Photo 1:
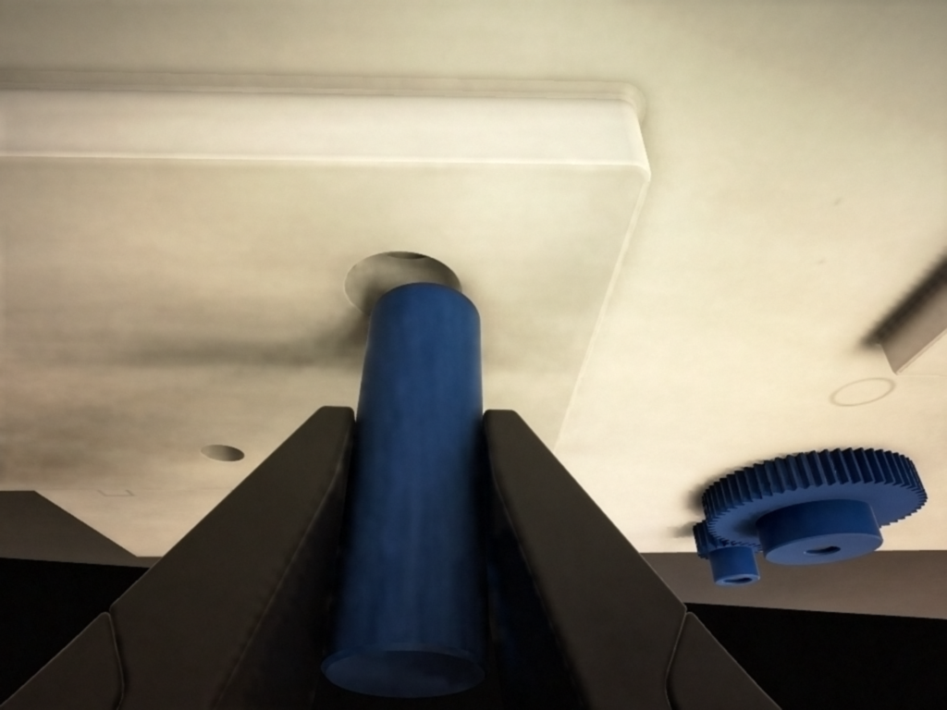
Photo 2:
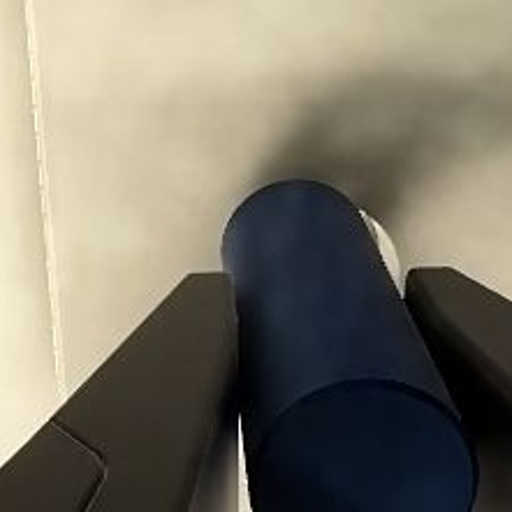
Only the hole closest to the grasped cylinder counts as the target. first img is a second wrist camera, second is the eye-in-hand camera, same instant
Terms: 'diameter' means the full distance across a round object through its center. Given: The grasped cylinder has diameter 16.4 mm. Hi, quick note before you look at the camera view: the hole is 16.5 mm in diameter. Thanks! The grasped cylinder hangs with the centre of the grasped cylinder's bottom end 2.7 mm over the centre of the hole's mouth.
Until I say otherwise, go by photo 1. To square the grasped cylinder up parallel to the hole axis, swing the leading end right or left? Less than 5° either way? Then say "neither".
neither

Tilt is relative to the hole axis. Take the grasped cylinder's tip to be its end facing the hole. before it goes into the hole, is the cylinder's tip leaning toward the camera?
no

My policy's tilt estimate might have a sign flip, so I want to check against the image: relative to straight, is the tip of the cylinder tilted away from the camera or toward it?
The tip is tilted away from the camera.

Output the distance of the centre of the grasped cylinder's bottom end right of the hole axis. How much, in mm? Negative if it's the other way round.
4

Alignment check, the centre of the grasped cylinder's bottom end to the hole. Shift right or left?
Left

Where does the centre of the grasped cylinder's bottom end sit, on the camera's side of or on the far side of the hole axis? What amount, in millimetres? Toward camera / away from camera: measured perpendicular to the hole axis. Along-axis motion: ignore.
Far side, 4 mm

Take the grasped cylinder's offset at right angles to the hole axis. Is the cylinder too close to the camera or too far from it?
Too far
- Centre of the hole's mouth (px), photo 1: [403, 291]
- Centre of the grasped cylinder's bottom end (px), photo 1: [425, 321]
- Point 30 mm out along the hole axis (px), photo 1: [392, 486]
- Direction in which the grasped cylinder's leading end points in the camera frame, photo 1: [-0.01, -0.74, 0.67]
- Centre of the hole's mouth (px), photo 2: [323, 276]
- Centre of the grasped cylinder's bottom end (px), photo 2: [295, 249]
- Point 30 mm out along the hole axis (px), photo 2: [359, 345]
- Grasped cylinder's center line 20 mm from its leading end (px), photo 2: [316, 322]
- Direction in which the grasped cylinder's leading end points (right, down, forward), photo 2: [-0.02, -0.29, 0.96]
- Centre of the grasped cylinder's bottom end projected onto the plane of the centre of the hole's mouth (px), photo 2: [293, 245]
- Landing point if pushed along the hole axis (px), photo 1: [426, 307]

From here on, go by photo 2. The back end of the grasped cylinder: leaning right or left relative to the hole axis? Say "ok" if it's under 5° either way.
ok

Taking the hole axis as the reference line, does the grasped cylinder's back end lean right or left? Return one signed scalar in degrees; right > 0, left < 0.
1
